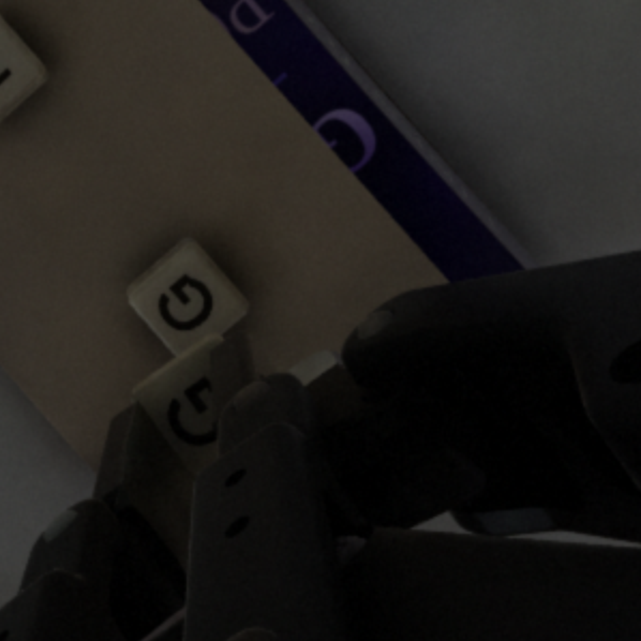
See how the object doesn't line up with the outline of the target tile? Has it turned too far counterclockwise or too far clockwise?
clockwise

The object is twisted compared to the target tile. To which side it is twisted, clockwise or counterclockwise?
Clockwise

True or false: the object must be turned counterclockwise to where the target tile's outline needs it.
True

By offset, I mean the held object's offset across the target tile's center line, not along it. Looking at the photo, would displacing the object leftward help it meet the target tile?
Yes

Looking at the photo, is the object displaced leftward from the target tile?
No

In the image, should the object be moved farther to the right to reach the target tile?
No

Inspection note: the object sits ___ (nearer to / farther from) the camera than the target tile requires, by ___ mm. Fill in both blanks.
Farther from, 7.3 mm

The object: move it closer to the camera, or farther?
Closer
